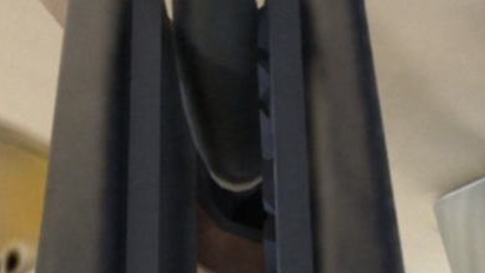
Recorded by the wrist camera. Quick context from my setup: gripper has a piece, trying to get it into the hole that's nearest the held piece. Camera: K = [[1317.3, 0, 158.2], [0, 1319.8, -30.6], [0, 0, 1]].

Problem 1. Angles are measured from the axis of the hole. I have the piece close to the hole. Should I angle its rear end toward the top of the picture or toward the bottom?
Bottom
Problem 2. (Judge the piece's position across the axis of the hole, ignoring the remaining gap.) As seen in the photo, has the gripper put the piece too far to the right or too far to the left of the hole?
It has put it too far to the left.
